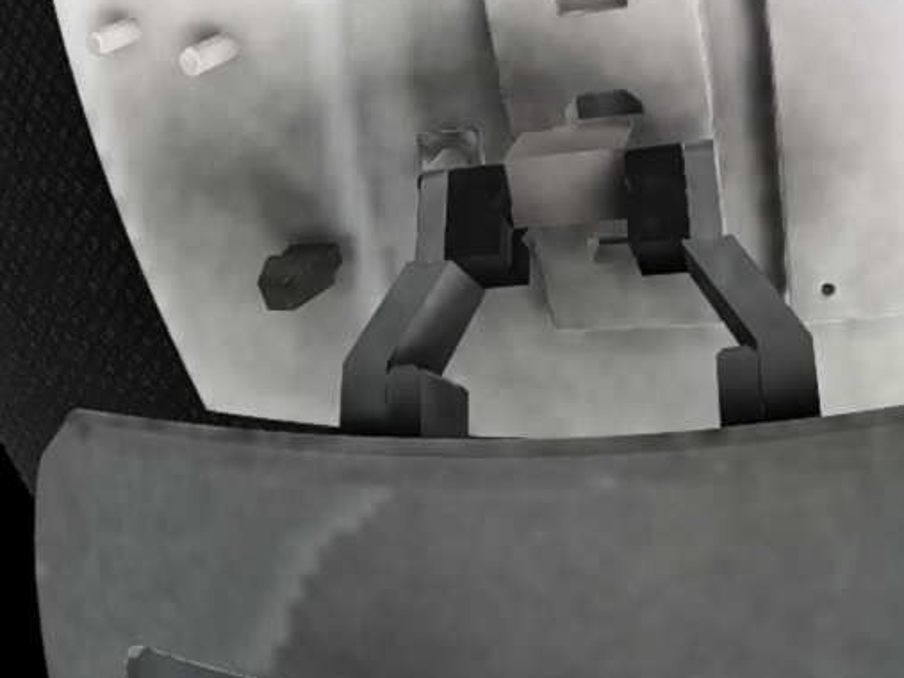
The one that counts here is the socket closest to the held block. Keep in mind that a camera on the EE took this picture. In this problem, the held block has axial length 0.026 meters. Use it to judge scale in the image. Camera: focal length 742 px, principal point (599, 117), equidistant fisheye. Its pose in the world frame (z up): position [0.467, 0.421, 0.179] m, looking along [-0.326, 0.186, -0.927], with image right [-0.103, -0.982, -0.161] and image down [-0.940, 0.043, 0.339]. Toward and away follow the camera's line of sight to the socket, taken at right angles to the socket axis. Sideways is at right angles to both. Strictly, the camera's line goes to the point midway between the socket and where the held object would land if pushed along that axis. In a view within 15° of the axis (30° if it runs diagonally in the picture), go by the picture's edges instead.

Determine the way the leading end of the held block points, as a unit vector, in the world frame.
[-0.08, 0.06, -0.99]
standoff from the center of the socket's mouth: 30.9 mm
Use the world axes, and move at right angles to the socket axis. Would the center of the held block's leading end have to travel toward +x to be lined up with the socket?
no
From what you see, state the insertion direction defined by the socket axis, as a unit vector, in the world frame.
[0.00, 0.00, -1.00]
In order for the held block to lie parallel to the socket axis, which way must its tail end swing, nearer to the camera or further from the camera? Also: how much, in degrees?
6° further
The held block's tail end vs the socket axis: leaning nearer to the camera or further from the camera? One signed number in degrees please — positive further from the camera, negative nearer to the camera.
-6
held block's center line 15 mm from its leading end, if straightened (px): (572, 174)
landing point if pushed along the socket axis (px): (610, 94)
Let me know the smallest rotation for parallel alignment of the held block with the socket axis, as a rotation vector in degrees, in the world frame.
[-4, -5, 0]
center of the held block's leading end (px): (587, 143)
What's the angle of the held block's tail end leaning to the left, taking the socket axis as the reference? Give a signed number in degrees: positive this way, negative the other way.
-1
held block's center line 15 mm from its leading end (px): (577, 168)
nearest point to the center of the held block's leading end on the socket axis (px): (580, 163)
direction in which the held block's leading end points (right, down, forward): [0.11, -0.26, 0.96]
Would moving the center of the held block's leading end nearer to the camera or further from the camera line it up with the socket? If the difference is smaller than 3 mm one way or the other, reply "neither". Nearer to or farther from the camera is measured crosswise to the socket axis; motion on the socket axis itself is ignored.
further
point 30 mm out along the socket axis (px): (581, 162)
